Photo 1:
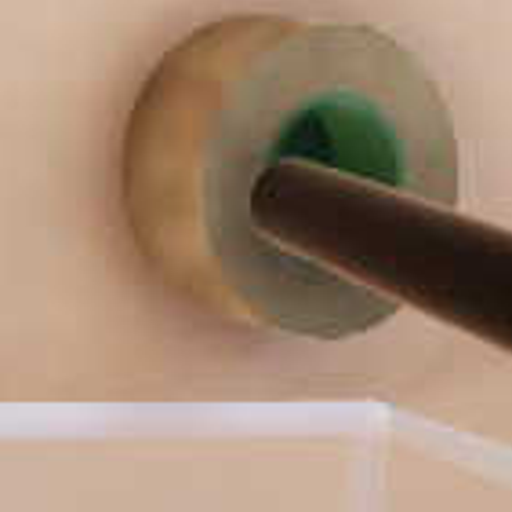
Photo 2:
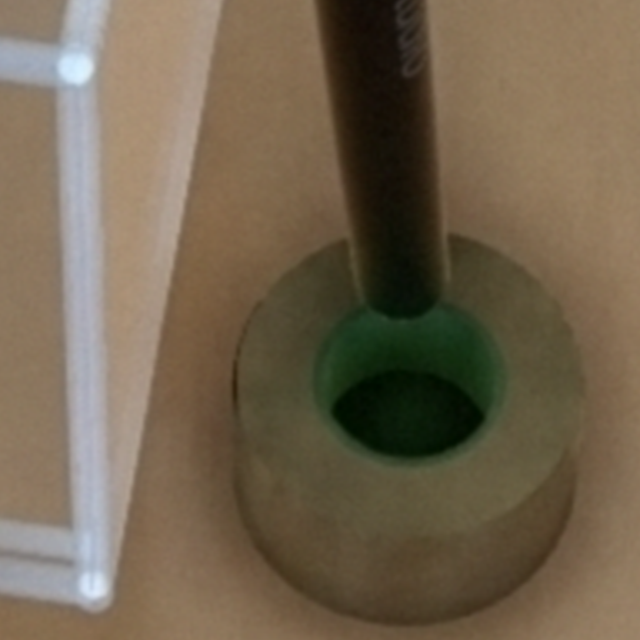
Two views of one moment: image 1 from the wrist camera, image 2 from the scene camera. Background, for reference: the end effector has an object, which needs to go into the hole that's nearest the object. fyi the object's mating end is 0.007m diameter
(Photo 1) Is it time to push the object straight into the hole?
Not yet. Tilt the object's tail end 5 degrees toward the top of the picture, pivoting on its leading end. Move the object 0.22 cm toward the top of the picture and 0.60 cm further from the camera. Then guide it straight in.
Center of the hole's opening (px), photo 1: [334, 179]
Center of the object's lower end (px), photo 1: [277, 196]
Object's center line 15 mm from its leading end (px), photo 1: [371, 235]
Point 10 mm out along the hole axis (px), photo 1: [399, 192]
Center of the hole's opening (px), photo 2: [409, 380]
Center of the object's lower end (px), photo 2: [403, 289]
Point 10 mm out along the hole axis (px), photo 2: [412, 316]
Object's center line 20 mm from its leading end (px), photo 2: [386, 150]
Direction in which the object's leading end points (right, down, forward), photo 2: [0.07, 0.49, 0.87]
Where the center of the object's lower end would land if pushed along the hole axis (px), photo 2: [402, 300]
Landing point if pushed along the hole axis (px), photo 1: [266, 194]
